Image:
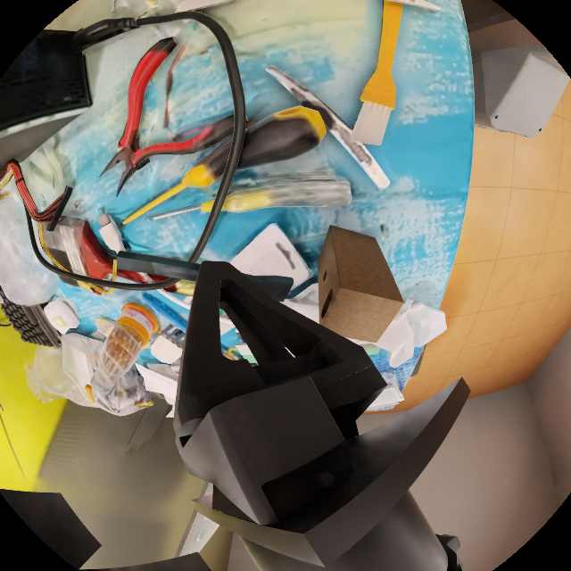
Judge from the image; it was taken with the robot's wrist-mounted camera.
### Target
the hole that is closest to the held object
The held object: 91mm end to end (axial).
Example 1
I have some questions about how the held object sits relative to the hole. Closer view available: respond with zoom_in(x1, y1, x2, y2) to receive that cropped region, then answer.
zoom_in(220, 240, 350, 370)
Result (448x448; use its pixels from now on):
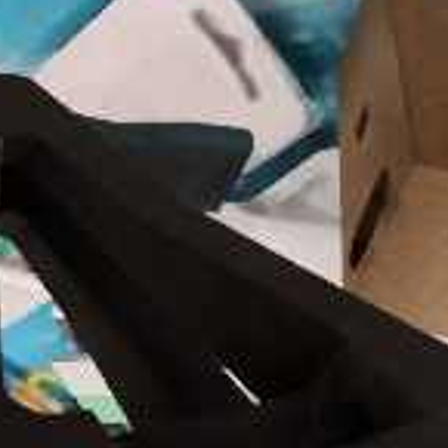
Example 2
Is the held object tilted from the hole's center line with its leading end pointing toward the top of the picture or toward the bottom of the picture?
up
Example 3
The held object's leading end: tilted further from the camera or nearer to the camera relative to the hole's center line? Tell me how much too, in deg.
further, 24 degrees
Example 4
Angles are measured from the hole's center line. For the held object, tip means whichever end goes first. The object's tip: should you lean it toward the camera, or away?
toward
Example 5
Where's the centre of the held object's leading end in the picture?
[232, 172]
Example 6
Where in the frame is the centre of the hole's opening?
[368, 221]
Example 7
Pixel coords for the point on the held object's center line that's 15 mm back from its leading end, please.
[148, 158]
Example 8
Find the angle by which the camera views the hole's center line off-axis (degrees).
76 degrees
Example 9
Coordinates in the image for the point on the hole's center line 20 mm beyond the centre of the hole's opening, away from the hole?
[253, 196]
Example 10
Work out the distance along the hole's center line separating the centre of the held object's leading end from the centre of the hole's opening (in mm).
24.5 mm
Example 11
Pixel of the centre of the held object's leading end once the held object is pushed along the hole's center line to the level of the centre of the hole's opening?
[376, 203]
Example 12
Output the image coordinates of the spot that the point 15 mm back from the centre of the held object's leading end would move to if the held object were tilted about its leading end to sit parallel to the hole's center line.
[142, 151]
